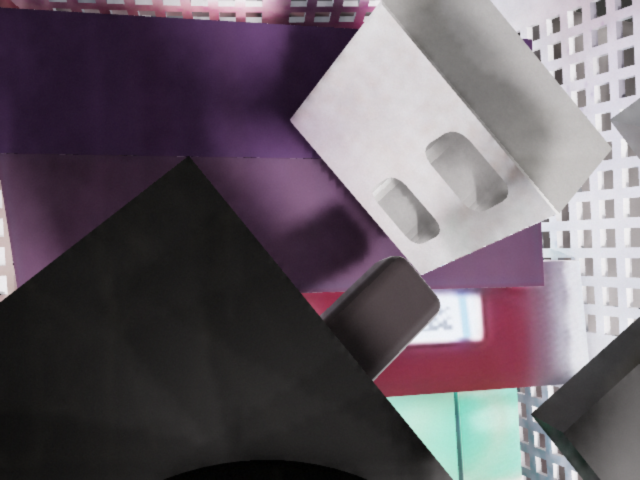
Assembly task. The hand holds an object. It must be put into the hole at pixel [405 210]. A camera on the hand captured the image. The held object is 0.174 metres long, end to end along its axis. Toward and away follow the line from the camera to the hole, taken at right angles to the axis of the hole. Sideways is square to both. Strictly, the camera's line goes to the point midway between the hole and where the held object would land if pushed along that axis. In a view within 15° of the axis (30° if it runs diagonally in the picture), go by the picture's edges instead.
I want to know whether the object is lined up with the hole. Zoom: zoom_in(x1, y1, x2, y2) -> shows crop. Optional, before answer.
zoom_in(300, 190, 560, 450)
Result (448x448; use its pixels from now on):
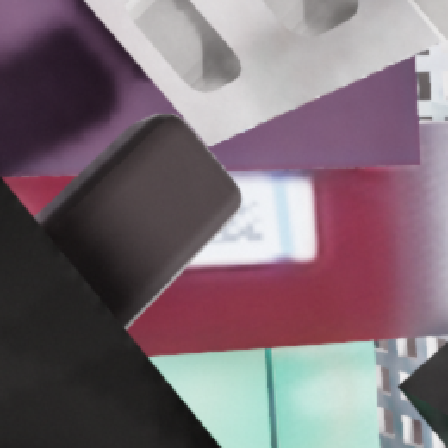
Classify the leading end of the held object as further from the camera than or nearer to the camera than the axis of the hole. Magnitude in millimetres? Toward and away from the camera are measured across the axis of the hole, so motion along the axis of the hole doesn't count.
further, 6.1 mm
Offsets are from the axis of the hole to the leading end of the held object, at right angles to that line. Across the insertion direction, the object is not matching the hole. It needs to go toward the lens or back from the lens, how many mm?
Toward the lens, 6.1 mm.
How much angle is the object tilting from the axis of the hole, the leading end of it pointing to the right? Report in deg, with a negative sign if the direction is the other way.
2
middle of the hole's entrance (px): (181, 35)
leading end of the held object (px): (196, 155)
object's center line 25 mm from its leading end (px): (108, 243)
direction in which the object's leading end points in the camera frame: [0.68, -0.57, 0.46]
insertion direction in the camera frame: [0.65, -0.58, 0.49]
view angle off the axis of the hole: 53°
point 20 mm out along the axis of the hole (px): (115, 99)
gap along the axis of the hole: 12.8 mm
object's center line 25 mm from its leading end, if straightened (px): (112, 245)
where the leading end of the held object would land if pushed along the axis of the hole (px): (234, 114)
